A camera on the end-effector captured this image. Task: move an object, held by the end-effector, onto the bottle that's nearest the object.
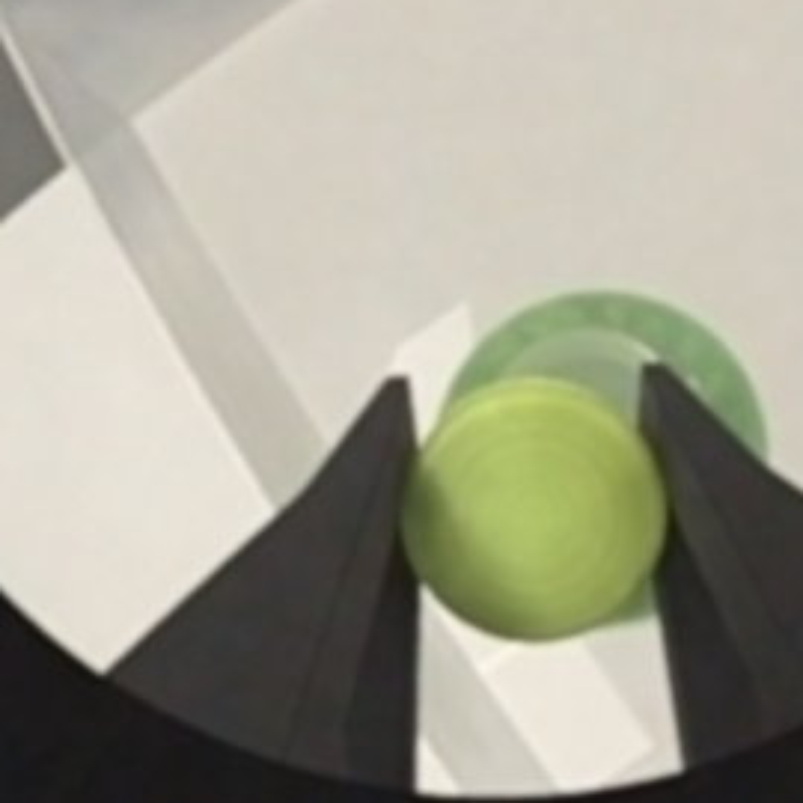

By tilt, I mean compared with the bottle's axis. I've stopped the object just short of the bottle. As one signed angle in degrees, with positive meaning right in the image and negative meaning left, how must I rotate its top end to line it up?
-7.5°
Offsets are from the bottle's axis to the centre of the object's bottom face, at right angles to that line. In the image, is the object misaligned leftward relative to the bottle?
Yes
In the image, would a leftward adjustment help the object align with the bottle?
No
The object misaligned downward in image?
Yes
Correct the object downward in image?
No
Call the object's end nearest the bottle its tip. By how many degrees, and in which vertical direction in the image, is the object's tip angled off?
10.9° up
